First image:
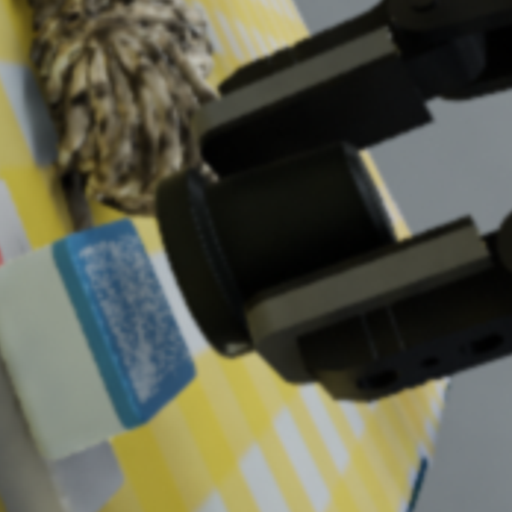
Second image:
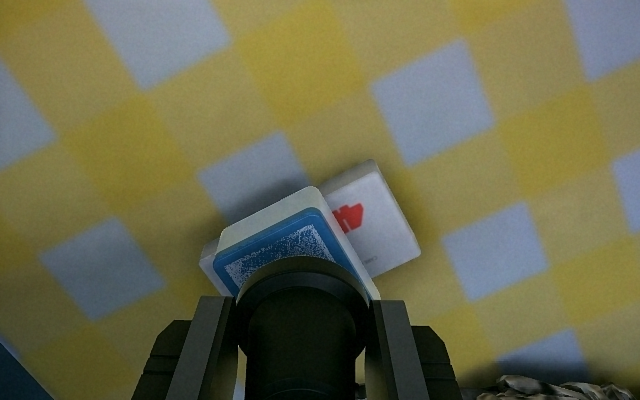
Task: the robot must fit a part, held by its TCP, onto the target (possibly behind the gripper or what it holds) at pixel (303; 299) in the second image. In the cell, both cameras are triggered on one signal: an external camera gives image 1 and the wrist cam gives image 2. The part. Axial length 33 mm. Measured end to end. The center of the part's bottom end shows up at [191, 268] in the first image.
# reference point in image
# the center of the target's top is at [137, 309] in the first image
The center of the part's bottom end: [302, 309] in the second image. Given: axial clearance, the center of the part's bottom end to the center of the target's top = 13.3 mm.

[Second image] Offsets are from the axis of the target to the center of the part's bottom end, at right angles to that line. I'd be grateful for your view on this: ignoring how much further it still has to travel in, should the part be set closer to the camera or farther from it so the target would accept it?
farther

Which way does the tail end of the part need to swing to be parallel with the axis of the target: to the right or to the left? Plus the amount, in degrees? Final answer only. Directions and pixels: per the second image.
Right, 1.3 degrees

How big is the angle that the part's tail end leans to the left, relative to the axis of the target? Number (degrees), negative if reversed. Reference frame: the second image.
+1.3

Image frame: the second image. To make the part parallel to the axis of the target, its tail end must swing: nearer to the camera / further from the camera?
Nearer

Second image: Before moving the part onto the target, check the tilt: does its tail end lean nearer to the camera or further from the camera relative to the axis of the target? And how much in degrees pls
Further, 2.1 degrees
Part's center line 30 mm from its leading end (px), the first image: [359, 204]
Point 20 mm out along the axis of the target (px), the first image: [241, 266]
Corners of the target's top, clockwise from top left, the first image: [65, 234], [131, 214], [201, 375], [145, 428]
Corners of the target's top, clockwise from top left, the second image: [206, 263], [316, 207], [392, 333], [291, 378]
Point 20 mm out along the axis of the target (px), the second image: [303, 350]
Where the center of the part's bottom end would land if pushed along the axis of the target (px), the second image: [302, 278]
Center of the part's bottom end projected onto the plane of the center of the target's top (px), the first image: [122, 297]
